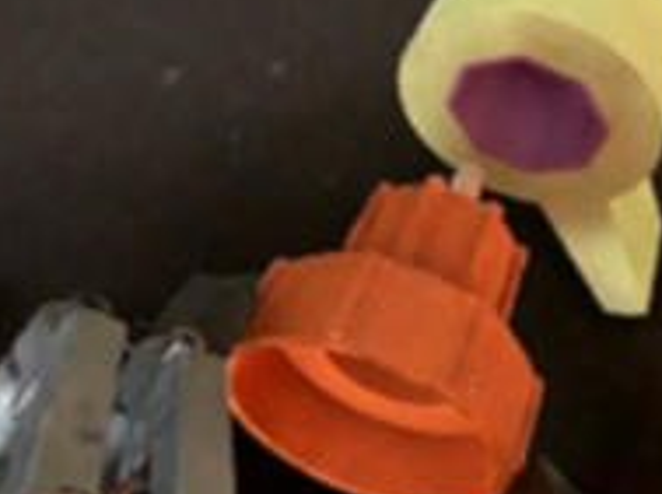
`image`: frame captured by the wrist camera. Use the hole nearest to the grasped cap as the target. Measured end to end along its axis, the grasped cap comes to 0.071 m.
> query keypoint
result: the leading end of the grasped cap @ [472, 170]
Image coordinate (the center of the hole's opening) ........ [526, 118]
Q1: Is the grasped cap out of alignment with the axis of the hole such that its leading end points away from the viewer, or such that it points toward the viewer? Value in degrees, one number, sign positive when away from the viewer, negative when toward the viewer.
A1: 4

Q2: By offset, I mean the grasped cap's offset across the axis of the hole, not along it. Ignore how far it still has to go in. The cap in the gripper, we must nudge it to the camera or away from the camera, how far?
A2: To the camera, 5.8 mm.

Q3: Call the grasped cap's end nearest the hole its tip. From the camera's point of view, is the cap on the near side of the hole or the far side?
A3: The far side.
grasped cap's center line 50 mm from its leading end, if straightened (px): [398, 345]
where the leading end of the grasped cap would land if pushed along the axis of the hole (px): [494, 120]
